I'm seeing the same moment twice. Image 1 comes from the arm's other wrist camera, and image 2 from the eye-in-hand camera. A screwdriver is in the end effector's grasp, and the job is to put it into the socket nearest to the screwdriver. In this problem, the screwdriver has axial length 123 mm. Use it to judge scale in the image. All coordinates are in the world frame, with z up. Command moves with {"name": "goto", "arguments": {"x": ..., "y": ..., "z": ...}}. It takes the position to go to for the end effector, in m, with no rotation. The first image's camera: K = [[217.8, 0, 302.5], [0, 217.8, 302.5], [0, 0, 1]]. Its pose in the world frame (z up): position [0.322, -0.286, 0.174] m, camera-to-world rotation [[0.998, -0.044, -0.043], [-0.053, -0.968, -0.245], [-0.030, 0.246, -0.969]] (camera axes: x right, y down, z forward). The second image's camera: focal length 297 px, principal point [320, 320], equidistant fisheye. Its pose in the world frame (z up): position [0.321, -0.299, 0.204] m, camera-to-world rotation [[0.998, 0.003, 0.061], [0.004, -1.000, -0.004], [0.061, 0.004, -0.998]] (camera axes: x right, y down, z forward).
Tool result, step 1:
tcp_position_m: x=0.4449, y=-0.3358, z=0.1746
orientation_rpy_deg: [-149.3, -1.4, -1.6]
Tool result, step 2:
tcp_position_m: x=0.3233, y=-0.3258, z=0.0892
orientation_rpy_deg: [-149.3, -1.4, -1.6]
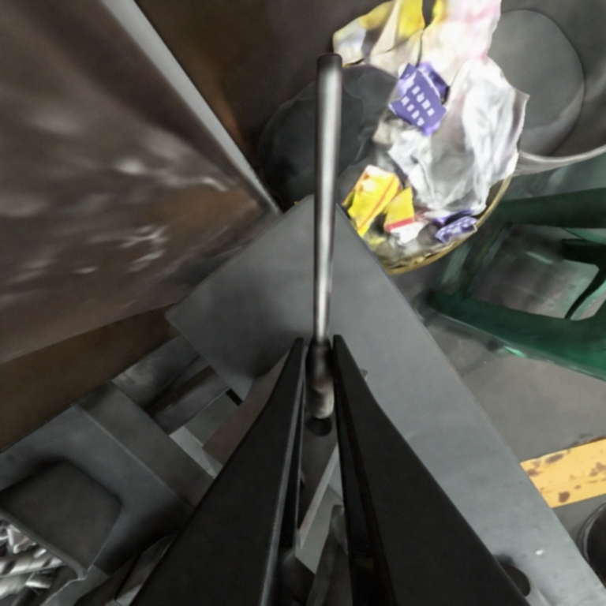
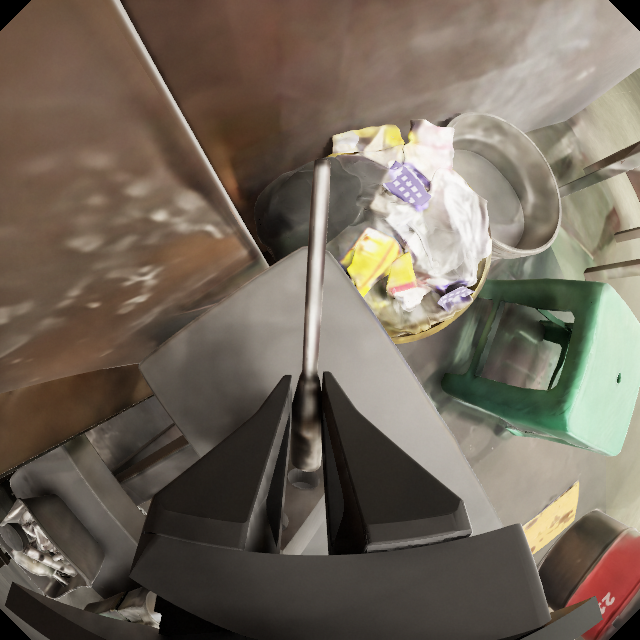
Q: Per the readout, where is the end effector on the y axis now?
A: -0.3258 m
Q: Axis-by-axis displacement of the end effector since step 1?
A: x=-0.1216, y=0.0100, z=-0.0854
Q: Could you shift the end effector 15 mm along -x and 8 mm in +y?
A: {"name": "goto", "arguments": {"x": 0.3083, "y": -0.3178, "z": 0.0892}}
